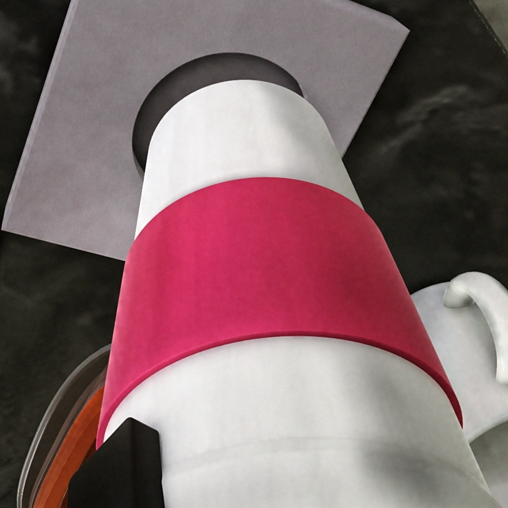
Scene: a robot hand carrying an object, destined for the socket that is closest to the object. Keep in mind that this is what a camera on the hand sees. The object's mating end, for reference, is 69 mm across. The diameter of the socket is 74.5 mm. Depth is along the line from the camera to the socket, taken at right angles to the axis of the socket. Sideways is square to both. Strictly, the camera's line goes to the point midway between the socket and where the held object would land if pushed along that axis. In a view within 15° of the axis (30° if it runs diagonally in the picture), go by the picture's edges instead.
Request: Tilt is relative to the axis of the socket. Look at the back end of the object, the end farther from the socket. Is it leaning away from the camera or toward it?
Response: Away

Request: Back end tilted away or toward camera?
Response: away

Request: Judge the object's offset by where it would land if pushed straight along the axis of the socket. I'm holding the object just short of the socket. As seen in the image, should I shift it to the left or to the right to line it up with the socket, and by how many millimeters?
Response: To the left, 3.0 mm

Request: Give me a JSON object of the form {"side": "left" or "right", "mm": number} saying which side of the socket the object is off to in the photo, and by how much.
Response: {"side": "right", "mm": 3.0}

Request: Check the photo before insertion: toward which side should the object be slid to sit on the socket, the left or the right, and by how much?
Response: The left, 3.0 mm

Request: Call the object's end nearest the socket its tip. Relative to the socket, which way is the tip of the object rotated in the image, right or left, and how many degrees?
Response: Right, 8.3 degrees

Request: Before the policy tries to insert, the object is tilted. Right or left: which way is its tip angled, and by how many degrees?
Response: Right, 8.3 degrees

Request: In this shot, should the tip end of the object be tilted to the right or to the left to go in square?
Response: It should be tilted to the left.

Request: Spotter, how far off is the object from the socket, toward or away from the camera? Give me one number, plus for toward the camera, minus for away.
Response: +4.2 mm

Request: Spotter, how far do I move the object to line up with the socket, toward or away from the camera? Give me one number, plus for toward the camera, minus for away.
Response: -4.2 mm
